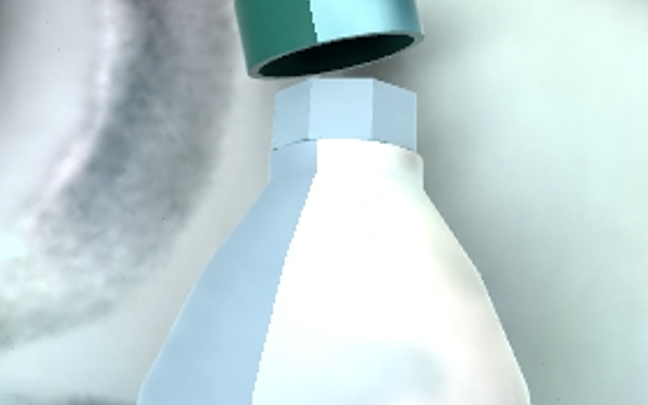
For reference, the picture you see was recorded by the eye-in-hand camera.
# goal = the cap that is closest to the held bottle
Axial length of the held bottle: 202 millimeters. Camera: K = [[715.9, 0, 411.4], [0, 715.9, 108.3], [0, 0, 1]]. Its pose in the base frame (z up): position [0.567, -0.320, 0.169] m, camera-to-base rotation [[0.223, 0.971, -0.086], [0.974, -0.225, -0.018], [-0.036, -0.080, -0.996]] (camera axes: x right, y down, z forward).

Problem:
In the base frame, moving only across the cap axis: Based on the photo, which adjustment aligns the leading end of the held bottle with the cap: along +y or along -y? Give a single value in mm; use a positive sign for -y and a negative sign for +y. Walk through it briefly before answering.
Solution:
Move right ≈ -0.1 mm, along [0.00, 0.99, -0.10]
Move to the far side ≈ -5.3 mm, along [0.00, -0.10, -0.99]
y: -0.1 × 0.99 + -5.3 × -0.1 = 0.4 mm
Answer: -0.4
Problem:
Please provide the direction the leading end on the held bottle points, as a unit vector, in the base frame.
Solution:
[-0.95, 0.21, -0.25]
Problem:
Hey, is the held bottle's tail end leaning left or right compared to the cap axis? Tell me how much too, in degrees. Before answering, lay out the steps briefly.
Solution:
Leading end at (348, 102)
50 mm back along its center line: (339, 373)
If it were straight, that would be at (404, 357)
The difference has a component of 65.1 px left
At about 5.53 px/mm, that's 65.1 / 5.53 = 11.8 mm
Its tail end leans asin(11.8 / 50) = 14° that way, so its leading end points right
Answer: left, 14°
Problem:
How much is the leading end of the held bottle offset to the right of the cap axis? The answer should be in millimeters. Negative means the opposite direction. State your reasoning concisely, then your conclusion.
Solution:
Leading end at (348, 102), cap at (337, 57)
Gap along the axis ≈ 8.4 mm
Pushed straight in, it lands at (339, 61)
Its miss has a component of 0.7 px right
Scale that way ≈ 5.17 px/mm
Offset = 0.7 / 5.17 = 0.1 mm
Answer: 0.1
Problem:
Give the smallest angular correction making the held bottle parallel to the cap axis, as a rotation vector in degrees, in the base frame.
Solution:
[0, 14, 12]
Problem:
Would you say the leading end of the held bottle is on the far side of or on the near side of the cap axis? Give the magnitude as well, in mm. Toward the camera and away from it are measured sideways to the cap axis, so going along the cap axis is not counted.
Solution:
Hard to tell from this view: somewhere between 1.0 mm to the far side and 12.0 mm to the far side. I'd look again from closer, or from another side.
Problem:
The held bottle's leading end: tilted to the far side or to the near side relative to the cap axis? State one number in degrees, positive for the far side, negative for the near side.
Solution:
13
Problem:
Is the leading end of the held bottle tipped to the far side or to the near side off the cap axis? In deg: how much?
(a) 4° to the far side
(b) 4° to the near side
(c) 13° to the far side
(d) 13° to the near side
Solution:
c
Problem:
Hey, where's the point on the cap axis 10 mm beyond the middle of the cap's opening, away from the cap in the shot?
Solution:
(348, 108)
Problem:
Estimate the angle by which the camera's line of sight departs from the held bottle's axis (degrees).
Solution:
71°
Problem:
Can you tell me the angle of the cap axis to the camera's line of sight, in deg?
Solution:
80°
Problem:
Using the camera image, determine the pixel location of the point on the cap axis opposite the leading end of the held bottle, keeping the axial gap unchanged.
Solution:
(347, 99)
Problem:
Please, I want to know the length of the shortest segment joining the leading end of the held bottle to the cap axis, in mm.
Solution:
5.3 mm
